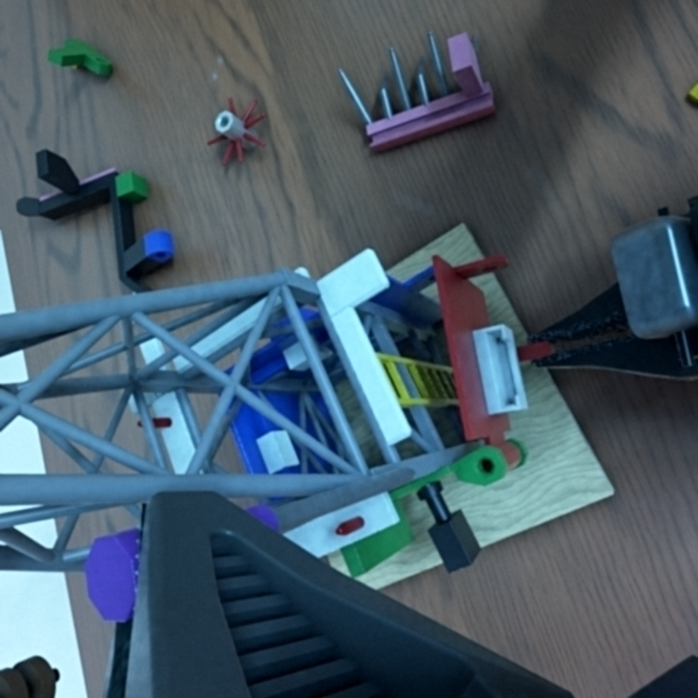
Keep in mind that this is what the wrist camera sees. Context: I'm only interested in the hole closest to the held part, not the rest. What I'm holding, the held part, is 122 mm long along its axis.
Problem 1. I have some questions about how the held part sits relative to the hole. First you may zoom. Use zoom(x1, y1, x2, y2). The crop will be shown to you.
zoom(360, 410, 540, 590)
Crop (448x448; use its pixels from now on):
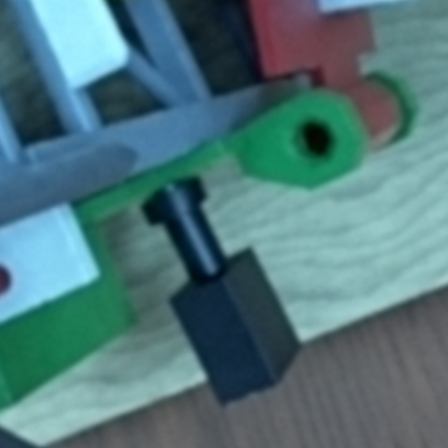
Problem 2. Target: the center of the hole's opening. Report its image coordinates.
(309, 141)
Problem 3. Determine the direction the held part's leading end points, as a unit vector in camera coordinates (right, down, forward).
[0.55, 0.02, 0.83]
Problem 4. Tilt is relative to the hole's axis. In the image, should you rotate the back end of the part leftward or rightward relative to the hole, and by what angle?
Rightward, 8°
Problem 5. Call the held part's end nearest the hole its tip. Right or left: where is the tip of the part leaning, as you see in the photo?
right
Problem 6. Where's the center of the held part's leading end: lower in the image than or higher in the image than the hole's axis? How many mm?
Higher, 3.7 mm
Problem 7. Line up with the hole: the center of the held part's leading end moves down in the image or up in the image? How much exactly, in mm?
Down, 3.7 mm
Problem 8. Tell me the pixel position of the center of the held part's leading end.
(132, 156)
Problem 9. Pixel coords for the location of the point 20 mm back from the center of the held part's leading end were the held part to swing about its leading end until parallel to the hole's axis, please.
(82, 172)
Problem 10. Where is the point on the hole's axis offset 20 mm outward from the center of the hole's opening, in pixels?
(283, 153)
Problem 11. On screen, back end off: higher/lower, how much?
Lower, 3°
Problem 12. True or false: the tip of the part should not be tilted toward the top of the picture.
True
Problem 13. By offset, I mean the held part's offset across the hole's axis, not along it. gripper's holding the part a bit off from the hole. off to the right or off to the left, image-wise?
to the left
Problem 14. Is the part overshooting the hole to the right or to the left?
left
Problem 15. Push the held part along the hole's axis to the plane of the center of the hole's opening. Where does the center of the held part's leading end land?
(247, 117)
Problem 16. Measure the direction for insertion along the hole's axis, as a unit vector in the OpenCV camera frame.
[0.43, 0.08, 0.90]
